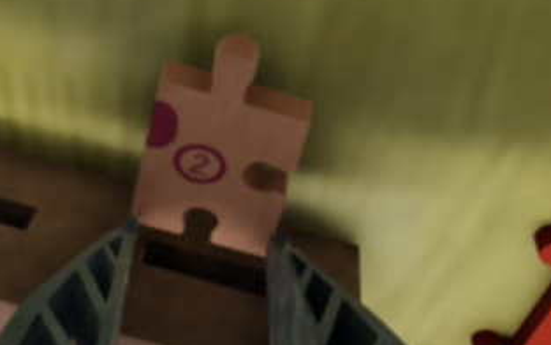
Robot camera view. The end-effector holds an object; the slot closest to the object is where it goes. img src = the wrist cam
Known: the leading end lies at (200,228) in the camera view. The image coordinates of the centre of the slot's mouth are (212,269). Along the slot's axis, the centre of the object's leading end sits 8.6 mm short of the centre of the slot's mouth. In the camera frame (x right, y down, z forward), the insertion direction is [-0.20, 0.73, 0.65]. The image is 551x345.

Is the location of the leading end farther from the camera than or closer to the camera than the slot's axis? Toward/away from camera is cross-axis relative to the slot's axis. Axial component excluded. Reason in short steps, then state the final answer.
Leading end at (200,228), slot at (212,269)
Gap along the axis ≈ 8.6 mm
Pushed straight in, it lands at (191,255)
Its miss has a component of 6.9 px farther from the camera
Scale that way ≈ 3.25 px/mm
Offset = 6.9 / 3.25 = 2.1 mm
=> farther

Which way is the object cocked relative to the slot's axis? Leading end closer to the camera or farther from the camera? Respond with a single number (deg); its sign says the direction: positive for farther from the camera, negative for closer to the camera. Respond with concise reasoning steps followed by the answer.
Leading end at (200,228)
30 mm back along its center line: (233,128)
If it were straight, that would be at (234,118)
The difference has a component of 8.9 px closer to the camera
At about 3.05 px/mm, that's 8.9 / 3.05 = 2.9 mm
Its tail end leans asin(2.9 / 30) = 6° that way, so its leading end points farther from the camera
=> 6

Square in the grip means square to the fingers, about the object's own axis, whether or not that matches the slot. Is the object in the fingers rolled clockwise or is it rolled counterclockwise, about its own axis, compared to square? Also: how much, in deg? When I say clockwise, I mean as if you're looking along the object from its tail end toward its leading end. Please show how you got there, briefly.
Across its leading end, its midline runs from (131,210) to (267,247)
Square in the fingers, that would run from (130,217) to (268,239)
So it's rolled about 8° clockwise
=> 8° clockwise

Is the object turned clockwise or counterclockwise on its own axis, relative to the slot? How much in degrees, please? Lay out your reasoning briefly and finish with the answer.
Across its leading end, its midline runs from (131,210) to (267,247)
Matched to the slot, that would run from (132,209) to (267,248)
So it's rolled about 1° counterclockwise
=> 1° counterclockwise
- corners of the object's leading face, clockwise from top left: (135,200), (269,236), (266,258), (128,220)
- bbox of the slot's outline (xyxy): [139, 238, 283, 301]
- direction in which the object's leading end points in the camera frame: [-0.19, 0.67, 0.72]
